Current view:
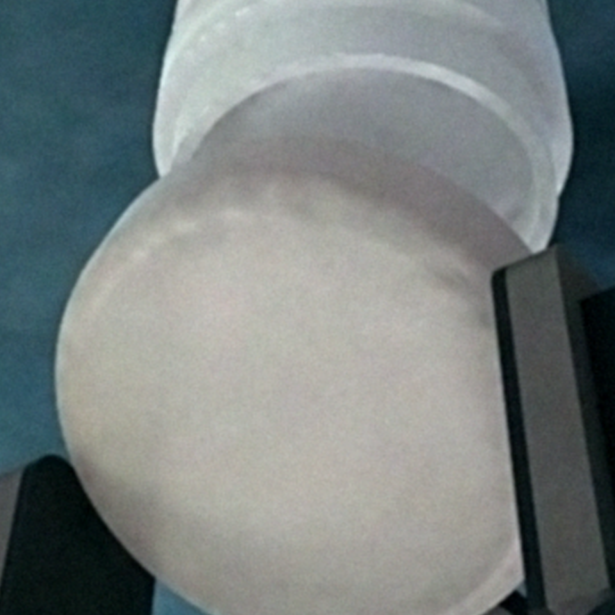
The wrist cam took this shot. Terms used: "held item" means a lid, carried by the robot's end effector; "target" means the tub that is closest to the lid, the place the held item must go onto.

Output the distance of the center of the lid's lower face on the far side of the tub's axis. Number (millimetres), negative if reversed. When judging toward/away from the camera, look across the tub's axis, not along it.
9.2
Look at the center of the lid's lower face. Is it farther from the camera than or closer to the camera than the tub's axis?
Farther
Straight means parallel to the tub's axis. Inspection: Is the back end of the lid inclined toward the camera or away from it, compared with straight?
The back end is inclined 19° toward the camera.
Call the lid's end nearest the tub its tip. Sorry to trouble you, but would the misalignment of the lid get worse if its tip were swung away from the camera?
Yes
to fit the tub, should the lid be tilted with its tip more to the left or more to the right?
left
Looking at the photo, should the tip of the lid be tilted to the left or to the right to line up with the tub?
To the left.
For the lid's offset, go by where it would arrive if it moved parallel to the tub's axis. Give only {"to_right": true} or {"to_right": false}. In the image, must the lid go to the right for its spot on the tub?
{"to_right": true}
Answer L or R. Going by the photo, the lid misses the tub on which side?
L
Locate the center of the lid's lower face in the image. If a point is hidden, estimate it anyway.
x=323, y=372
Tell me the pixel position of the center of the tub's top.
x=360, y=207
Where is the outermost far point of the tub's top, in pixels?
x=357, y=339
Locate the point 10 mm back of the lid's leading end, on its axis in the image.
x=301, y=420
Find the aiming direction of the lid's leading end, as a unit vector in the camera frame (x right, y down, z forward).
[0.28, -0.27, 0.92]
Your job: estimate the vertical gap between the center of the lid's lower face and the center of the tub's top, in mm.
16.1 mm
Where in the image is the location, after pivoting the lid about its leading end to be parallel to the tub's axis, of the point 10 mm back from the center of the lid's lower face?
x=322, y=447
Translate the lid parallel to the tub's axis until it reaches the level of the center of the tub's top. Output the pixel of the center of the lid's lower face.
x=326, y=264
